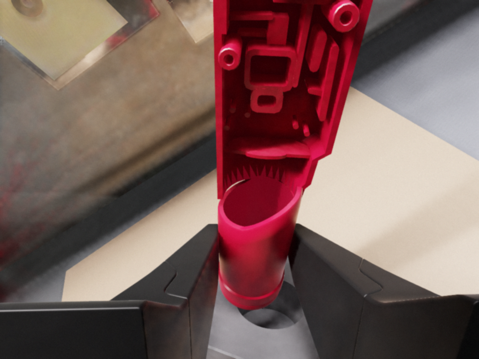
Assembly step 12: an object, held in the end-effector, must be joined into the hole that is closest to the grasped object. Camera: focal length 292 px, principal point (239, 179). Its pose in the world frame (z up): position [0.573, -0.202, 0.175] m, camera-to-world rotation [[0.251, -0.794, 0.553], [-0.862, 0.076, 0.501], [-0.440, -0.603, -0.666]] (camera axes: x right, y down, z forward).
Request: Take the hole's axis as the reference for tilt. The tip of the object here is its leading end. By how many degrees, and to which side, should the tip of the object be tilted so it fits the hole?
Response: 2° to the right

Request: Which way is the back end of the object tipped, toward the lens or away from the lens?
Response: Toward the lens

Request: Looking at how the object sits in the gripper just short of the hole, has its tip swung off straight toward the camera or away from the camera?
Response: Its tip has swung 19° away from the camera.

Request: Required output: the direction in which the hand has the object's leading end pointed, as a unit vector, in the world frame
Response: [-0.25, 0.41, -0.88]

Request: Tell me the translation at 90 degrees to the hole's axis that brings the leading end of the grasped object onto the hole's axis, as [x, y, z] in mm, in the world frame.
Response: [-2.5, -9.7, -1.7]

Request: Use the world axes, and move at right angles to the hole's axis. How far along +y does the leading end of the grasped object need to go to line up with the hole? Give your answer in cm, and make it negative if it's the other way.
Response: -0.97

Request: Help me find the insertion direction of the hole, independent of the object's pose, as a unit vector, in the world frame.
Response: [-0.55, 0.28, -0.79]

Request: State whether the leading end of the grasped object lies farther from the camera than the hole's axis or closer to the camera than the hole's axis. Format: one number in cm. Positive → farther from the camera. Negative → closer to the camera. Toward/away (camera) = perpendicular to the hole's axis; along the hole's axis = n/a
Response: 0.46

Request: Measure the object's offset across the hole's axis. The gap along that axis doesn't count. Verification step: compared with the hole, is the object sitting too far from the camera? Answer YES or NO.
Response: YES
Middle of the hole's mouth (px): (270, 300)
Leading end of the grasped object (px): (249, 280)
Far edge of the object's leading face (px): (252, 255)
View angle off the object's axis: 31°
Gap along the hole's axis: 0.51 cm
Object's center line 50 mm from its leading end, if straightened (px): (256, 169)
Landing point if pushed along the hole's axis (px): (249, 290)
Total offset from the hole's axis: 1.01 cm
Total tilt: 19°
